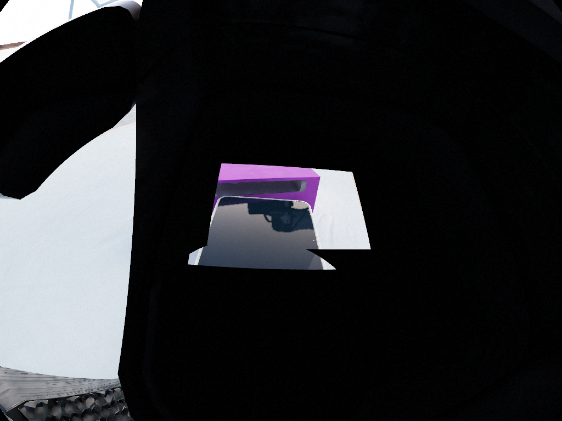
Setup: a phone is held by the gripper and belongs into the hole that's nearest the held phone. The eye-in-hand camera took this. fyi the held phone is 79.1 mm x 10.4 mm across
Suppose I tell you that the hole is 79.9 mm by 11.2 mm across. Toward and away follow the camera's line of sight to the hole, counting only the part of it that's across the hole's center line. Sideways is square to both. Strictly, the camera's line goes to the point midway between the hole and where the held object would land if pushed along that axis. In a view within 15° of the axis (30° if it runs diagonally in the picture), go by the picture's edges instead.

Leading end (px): (264, 202)
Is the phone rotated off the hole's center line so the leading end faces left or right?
Right
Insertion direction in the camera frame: [-0.32, -0.52, 0.79]
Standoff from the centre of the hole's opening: 12.8 mm
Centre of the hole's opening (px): (260, 187)
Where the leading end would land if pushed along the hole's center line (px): (260, 195)
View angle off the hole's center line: 30°
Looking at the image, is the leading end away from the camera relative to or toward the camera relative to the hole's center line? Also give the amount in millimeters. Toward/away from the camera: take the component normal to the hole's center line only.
Away, 7.1 mm
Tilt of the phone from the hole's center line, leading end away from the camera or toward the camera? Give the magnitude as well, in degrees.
Away, 7°
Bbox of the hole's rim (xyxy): [215, 180, 301, 196]
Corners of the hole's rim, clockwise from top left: (215, 184), (301, 180), (300, 191), (216, 196)
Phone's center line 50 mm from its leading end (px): (262, 239)
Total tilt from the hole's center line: 17°
